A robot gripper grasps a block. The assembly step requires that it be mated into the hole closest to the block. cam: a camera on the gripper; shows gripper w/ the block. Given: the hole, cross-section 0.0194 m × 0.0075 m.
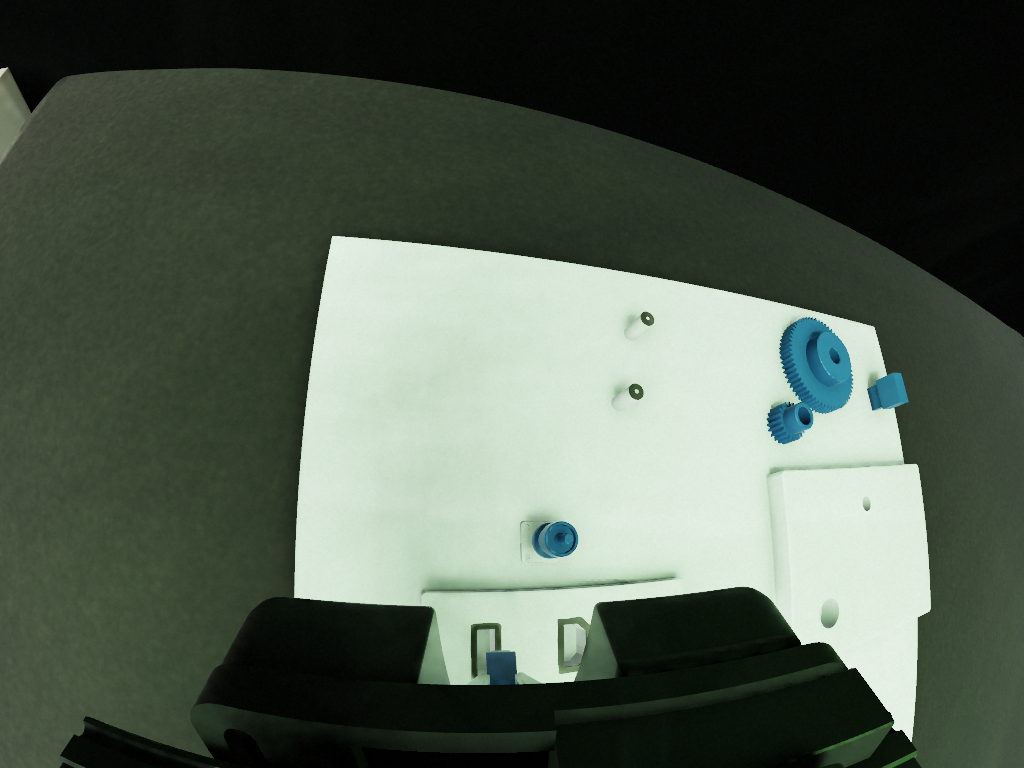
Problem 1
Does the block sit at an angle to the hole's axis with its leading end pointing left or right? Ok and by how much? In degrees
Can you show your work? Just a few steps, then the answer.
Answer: Leading end at [501, 675]
10 mm back along its center line: [501, 682]
If it were straight, that would be at [508, 681]
The difference has a component of 6.4 px left
At about 2.98 px/mm, that's 6.4 / 2.98 = 2.1 mm
Its tail end leans asin(2.1 / 10) = 12° that way, so its leading end points right
Final answer: right, 12°

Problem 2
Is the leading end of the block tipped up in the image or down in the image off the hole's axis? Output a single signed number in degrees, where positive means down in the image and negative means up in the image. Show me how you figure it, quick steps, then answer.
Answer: Leading end at [501, 675]
10 mm back along its center line: [501, 682]
If it were straight, that would be at [508, 681]
The difference has a component of 0.2 px down in the image
At about 2.81 px/mm, that's 0.2 / 2.81 = 0.1 mm
Its tail end leans asin(0.1 / 10) = 1° that way, so its leading end points up in the image
Final answer: -1

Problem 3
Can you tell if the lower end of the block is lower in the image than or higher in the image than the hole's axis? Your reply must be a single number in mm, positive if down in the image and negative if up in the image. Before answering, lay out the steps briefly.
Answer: Leading end at [501, 675], hole at [486, 652]
Gap along the axis ≈ 24.1 mm
Pushed straight in, it lands at [486, 662]
Its miss has a component of 9.3 px down in the image
Scale that way ≈ 2.4 px/mm
Offset = 9.3 / 2.4 = 3.9 mm
Final answer: 3.9
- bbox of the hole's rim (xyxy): [476, 629, 496, 676]
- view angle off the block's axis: 14°
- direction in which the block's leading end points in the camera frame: [-0.04, 0.33, 0.94]
